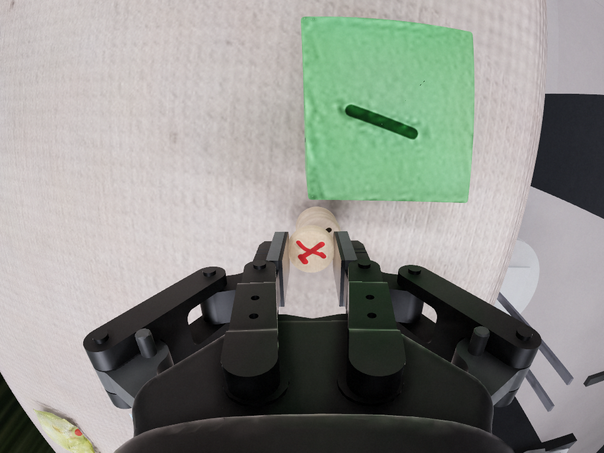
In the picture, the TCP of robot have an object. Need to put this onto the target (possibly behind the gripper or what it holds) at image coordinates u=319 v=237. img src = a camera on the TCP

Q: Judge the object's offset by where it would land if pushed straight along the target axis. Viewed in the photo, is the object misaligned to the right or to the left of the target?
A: Left
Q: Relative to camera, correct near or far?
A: Near
